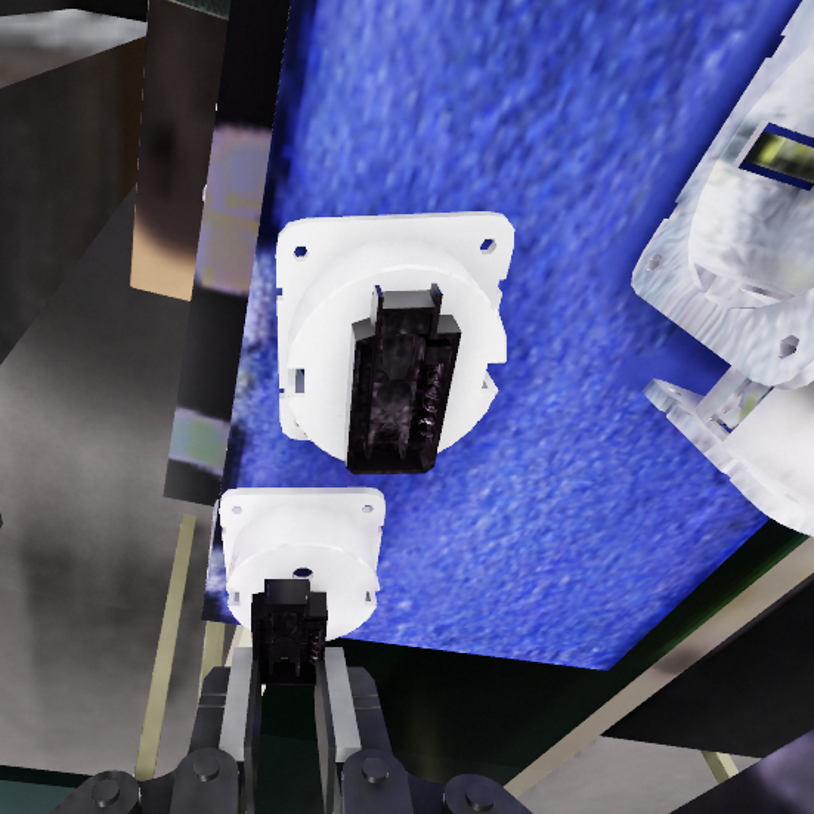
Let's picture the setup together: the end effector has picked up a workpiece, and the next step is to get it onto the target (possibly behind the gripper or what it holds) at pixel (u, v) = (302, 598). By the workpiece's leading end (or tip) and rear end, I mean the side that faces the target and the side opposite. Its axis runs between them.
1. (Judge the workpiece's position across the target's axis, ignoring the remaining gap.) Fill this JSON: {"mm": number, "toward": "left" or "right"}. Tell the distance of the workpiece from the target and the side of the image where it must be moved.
{"mm": 3.7, "toward": "right"}
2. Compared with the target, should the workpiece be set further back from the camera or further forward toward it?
Further back
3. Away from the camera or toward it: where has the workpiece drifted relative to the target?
Toward it
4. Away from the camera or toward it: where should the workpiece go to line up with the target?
Away from it
